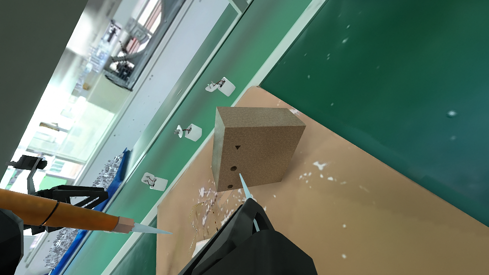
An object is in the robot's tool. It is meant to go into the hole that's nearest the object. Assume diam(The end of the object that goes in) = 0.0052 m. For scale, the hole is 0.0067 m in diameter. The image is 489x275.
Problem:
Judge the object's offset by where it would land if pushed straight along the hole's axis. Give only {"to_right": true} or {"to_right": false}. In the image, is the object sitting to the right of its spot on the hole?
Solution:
{"to_right": true}
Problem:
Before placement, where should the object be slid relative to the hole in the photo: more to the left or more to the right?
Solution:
It should be slid more to the left.
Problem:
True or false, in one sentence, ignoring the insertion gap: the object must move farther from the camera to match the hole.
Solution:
False, it must not move farther from the camera.
